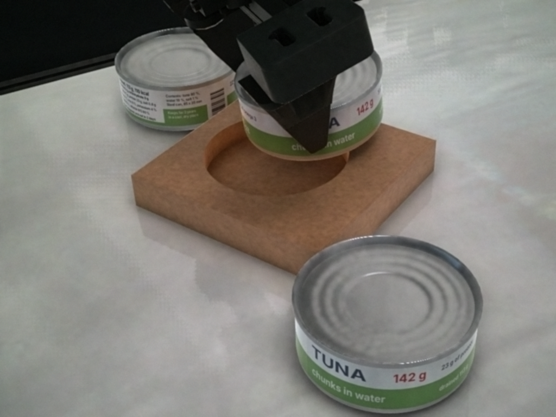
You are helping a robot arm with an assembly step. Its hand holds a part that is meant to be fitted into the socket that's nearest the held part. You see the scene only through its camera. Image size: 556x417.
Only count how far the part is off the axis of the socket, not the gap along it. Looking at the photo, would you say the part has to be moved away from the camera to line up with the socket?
No

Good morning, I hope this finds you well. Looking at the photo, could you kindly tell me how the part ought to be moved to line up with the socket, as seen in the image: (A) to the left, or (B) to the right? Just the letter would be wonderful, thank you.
A

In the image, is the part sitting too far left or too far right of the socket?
Right

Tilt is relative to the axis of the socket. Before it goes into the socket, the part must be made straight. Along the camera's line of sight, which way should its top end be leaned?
Away from the camera

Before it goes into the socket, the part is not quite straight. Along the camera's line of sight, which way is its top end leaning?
Toward the camera

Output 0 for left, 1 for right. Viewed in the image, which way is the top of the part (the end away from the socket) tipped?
0

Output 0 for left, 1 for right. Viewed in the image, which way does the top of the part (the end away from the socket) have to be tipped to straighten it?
1
